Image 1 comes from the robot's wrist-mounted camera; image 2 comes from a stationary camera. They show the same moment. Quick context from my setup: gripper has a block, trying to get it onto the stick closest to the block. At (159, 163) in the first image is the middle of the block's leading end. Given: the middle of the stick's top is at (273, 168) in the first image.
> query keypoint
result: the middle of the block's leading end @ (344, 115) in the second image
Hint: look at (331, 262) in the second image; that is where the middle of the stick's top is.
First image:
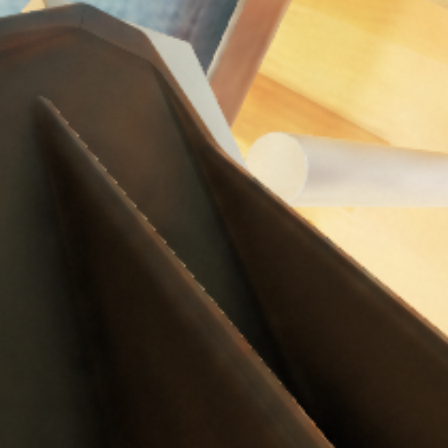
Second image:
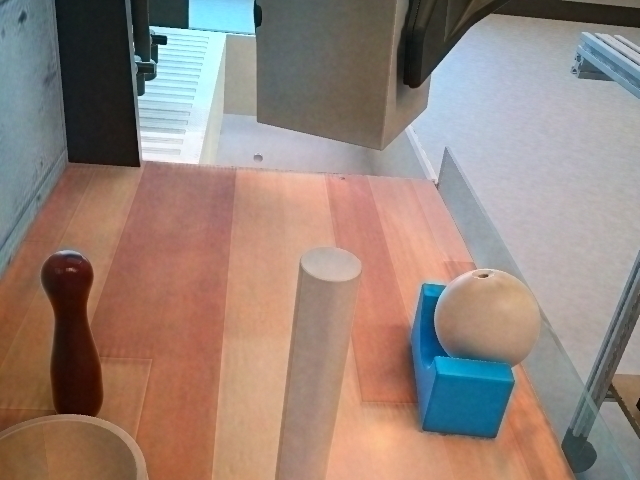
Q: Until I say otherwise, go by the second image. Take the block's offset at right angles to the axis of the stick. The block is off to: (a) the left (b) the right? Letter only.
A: a
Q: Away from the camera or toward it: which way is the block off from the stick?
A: away
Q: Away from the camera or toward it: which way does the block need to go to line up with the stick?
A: toward
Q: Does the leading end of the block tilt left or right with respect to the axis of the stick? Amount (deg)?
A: right, 4°
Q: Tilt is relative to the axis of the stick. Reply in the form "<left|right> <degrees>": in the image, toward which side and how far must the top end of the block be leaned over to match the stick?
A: right 4
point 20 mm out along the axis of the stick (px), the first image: (208, 164)
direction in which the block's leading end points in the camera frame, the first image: [0.73, 0.10, 0.67]
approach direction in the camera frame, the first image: [0.75, 0.04, 0.66]
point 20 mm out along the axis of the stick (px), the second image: (341, 187)
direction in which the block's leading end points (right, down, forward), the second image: [-0.04, 0.85, 0.52]
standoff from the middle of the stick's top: 36 mm
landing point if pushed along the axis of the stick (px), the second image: (326, 255)
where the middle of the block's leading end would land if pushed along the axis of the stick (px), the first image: (286, 171)
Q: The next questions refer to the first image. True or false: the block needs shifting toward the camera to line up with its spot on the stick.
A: False
